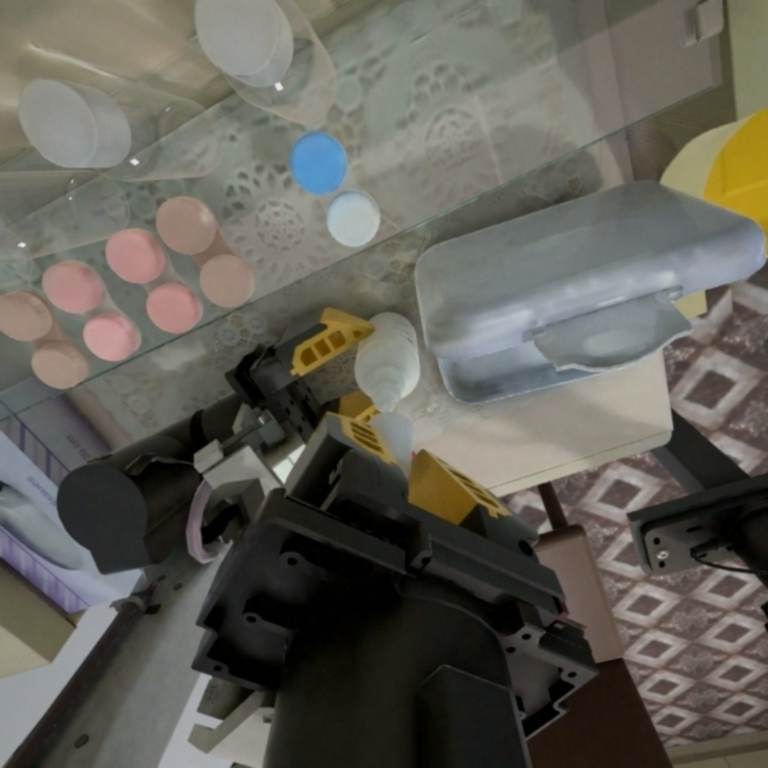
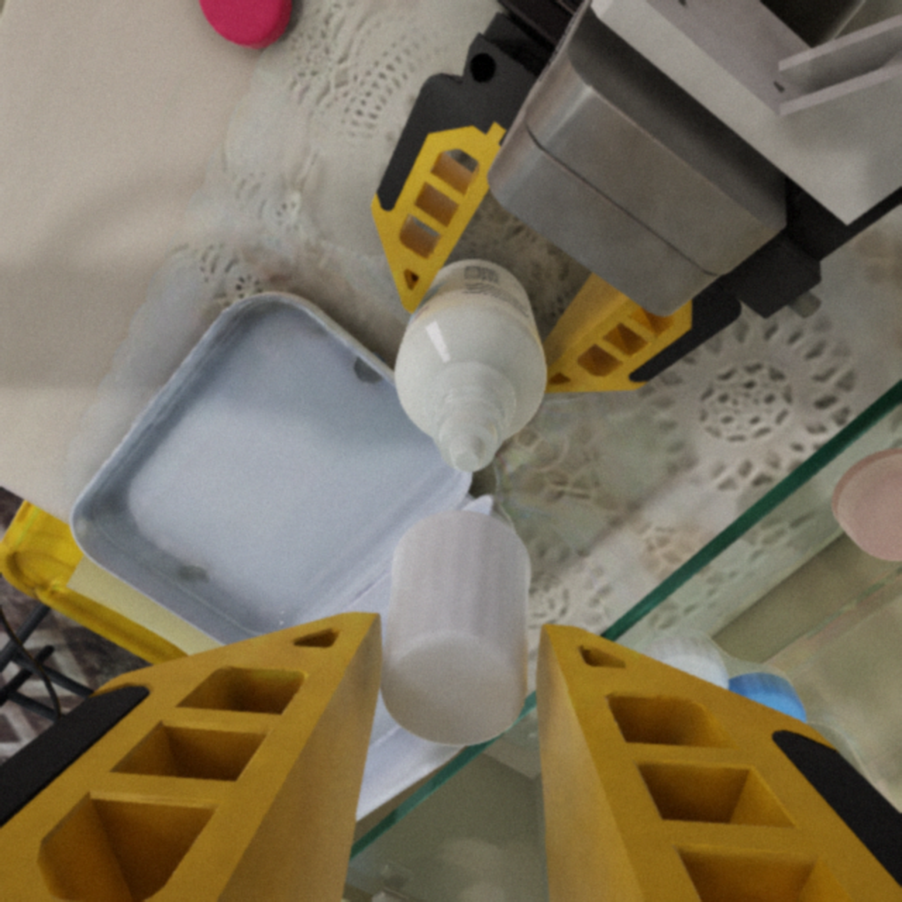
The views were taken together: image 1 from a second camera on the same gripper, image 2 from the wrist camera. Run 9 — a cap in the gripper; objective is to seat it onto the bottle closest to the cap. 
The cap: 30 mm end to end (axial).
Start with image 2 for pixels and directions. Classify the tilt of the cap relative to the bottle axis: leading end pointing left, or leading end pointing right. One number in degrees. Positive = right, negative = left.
0
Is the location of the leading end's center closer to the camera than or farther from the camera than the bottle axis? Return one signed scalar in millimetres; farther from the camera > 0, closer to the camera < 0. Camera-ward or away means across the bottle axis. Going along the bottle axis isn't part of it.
5.9
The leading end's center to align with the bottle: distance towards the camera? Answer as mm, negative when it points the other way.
5.9
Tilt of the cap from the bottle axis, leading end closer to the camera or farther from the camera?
farther
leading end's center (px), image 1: (390, 431)
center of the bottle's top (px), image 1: (385, 409)
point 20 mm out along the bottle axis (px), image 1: (384, 428)
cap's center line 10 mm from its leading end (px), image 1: (389, 443)
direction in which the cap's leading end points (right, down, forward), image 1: [0.06, -0.52, 0.85]
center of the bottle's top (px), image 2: (467, 461)
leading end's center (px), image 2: (461, 569)
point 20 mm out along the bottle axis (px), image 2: (463, 511)
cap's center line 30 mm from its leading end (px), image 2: (452, 694)
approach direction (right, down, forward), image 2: [0.05, -0.46, 0.89]
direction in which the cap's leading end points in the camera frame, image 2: [0.06, -0.39, 0.92]
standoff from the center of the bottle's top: 30.1 mm
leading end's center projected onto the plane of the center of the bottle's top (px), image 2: (466, 484)
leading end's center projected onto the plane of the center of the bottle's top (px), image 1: (390, 401)
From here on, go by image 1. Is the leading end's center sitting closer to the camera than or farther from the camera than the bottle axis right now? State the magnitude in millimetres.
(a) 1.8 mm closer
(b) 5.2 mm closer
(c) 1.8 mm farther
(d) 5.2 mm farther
b
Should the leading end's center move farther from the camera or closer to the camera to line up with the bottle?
farther
